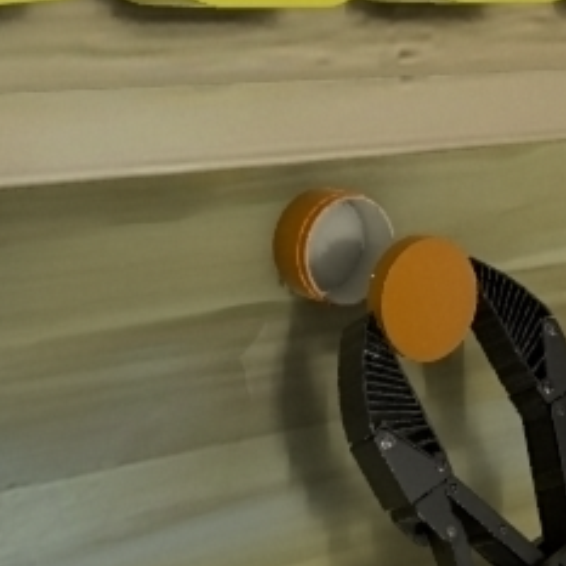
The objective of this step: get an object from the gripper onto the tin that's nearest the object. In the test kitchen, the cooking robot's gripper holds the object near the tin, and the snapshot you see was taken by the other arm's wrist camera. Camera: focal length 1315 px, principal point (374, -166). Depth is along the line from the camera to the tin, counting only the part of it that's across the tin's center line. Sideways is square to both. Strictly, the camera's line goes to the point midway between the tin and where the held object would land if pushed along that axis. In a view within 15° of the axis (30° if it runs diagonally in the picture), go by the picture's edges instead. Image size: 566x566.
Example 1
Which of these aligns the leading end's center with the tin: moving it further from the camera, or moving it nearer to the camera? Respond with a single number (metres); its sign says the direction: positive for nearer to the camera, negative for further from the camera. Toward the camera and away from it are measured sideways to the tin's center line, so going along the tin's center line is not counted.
0.0100
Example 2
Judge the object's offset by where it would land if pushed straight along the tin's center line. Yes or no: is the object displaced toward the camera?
No
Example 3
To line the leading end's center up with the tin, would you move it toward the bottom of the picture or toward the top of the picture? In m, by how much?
0.0109 m up
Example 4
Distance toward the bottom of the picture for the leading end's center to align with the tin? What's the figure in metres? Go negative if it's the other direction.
-0.0109
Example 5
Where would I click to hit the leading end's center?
(415, 295)
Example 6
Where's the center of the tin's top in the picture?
(351, 250)
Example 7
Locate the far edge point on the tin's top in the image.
(393, 262)
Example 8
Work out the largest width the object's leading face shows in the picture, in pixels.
124
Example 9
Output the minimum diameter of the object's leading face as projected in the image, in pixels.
94
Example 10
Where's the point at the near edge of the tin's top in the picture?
(307, 237)
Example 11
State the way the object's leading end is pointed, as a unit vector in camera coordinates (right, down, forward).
[-0.56, 0.12, 0.82]
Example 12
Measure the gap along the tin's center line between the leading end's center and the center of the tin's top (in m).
0.0435
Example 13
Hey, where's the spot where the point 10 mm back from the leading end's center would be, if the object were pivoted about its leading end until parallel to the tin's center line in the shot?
(429, 299)
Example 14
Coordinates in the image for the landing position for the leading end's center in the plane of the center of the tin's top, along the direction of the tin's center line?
(362, 278)
